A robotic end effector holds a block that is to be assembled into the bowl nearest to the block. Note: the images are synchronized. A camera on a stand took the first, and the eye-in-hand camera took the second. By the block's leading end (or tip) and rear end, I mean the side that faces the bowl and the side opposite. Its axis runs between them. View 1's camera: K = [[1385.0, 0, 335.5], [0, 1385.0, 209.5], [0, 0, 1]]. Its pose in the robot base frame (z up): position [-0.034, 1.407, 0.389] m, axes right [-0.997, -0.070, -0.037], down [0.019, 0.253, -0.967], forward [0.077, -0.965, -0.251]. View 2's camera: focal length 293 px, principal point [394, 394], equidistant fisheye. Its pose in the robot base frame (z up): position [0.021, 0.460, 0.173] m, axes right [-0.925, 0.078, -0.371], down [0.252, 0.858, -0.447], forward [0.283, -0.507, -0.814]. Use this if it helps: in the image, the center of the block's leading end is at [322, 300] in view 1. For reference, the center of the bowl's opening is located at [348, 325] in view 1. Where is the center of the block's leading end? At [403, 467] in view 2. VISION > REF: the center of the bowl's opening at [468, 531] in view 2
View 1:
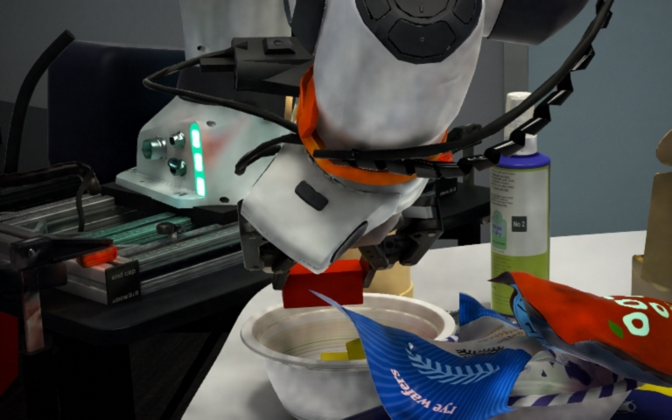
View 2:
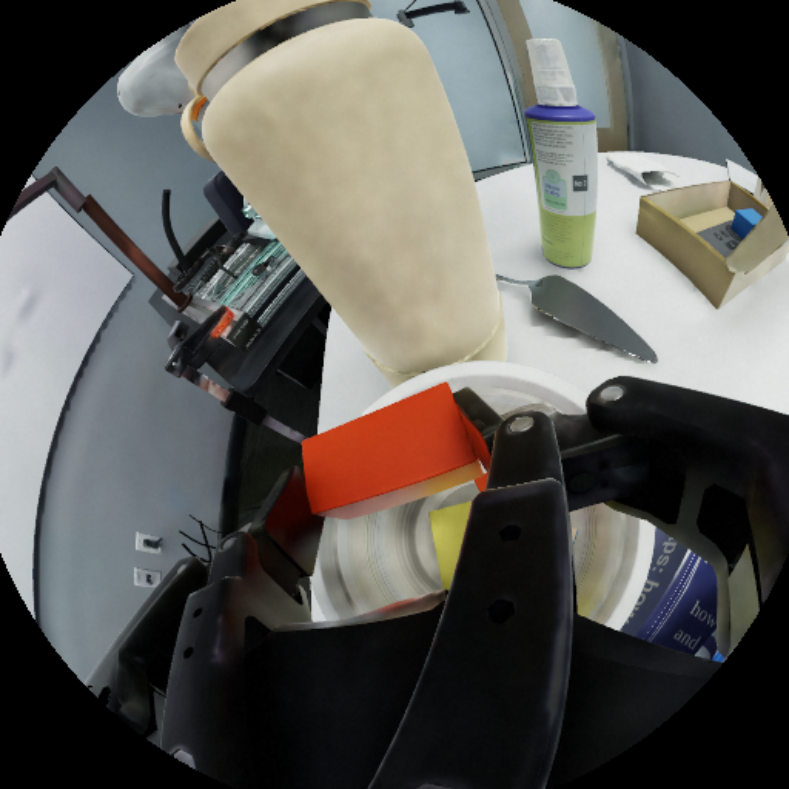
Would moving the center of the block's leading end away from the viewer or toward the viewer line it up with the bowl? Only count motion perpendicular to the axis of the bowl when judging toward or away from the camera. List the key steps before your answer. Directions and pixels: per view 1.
Leading end at [322, 300], bowl at [348, 325]
Gap along the axis ≈ 10.2 mm
Pushed straight in, it lands at [322, 313]
Its miss has a component of 13.3 px away from the viewer
Scale that way ≈ 0.44 px/mm
Offset = 13.3 / 0.44 = 30.2 mm
Final answer: Toward
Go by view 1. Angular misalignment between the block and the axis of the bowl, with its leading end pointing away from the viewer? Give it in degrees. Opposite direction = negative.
0
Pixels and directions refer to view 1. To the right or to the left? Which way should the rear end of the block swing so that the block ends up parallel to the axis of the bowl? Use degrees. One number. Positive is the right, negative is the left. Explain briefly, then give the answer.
Leading end at [322, 300]
20 mm back along its center line: [321, 275]
If it were straight, that would be at [321, 274]
The difference has a component of 0.2 px to the right
At about 1.35 px/mm, that's 0.2 / 1.35 = 0.1 mm
Its rear end leans asin(0.1 / 20) = 0° that way
Final answer: 0
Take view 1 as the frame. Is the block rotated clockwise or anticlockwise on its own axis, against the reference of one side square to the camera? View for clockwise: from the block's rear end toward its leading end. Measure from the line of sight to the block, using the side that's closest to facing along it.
Anticlockwise
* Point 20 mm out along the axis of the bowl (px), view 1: [347, 299]
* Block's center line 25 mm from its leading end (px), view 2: [377, 450]
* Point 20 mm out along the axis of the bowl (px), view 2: [460, 530]
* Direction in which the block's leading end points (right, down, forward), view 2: [0.36, 0.44, 0.82]
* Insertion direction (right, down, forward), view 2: [0.37, 0.45, 0.81]
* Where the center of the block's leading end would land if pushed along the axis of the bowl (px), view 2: [411, 473]
